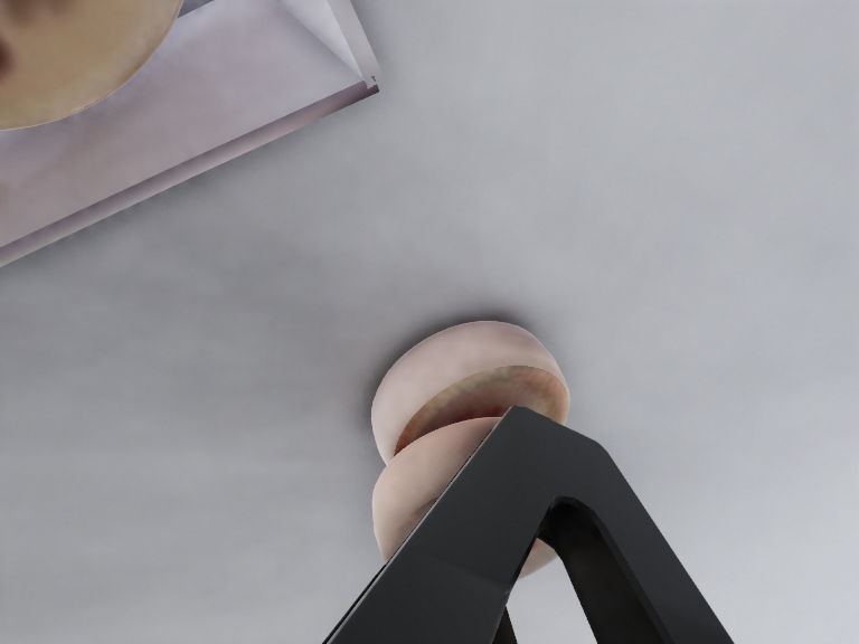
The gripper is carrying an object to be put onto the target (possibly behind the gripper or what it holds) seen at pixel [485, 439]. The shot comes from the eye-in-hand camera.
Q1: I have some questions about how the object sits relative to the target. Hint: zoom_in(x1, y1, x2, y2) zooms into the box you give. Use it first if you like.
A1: zoom_in(310, 284, 670, 644)
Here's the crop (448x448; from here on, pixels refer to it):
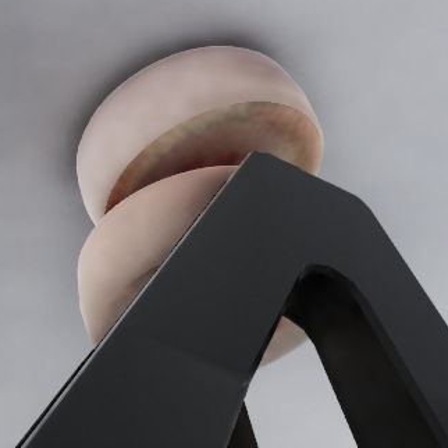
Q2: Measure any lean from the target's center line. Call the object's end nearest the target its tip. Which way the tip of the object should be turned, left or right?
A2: It should be turned to the left.
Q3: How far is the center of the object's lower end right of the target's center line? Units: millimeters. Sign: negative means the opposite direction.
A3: -4.1
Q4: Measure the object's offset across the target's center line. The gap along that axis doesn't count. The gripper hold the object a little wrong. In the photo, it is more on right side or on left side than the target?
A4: Left side
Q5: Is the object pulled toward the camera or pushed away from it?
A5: pushed
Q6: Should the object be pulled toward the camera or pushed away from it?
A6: pulled
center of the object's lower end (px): x=198, y=240
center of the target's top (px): x=218, y=193
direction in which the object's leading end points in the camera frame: [-0.21, -0.68, 0.70]
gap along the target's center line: 3.0 mm
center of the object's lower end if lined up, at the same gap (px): x=229, y=214
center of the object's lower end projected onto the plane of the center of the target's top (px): x=187, y=219
